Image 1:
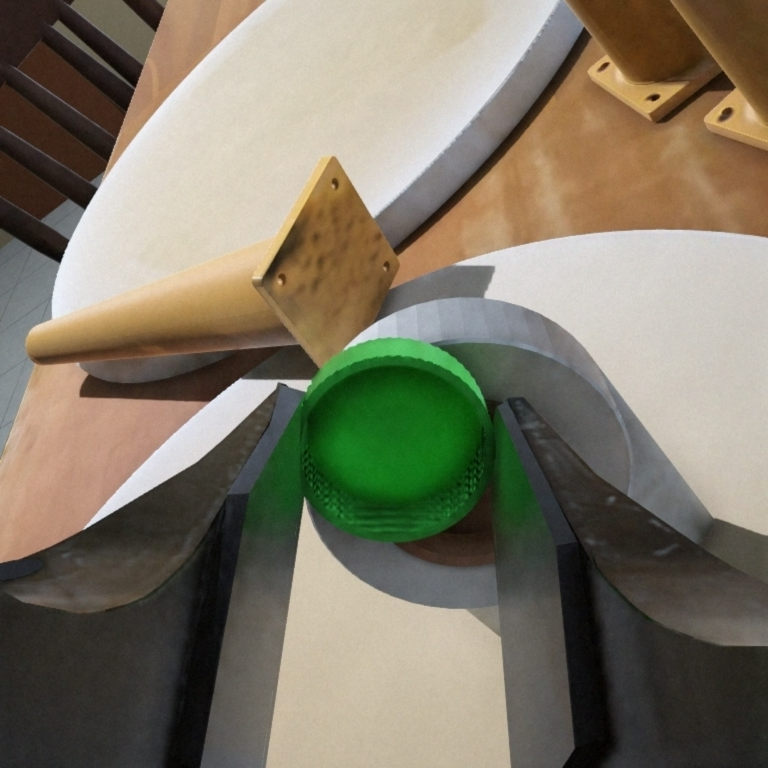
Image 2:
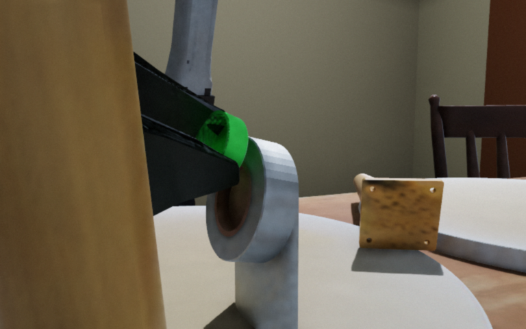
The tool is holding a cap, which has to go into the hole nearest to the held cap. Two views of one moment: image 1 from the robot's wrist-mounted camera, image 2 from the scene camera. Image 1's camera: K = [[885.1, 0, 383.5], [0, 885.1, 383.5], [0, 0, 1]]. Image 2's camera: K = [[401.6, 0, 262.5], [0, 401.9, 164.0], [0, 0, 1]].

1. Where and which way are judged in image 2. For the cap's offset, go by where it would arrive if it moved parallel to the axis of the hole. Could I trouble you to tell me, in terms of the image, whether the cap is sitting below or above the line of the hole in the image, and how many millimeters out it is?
Above, 22.4 mm

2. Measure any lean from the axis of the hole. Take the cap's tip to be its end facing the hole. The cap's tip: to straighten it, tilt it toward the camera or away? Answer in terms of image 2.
Toward, by 5.0°.

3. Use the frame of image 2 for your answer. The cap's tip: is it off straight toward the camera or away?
Away, by 5.0°.

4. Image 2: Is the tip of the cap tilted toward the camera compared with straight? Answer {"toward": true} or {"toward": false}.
{"toward": false}

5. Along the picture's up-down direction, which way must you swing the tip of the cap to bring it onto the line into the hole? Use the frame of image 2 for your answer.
Upward
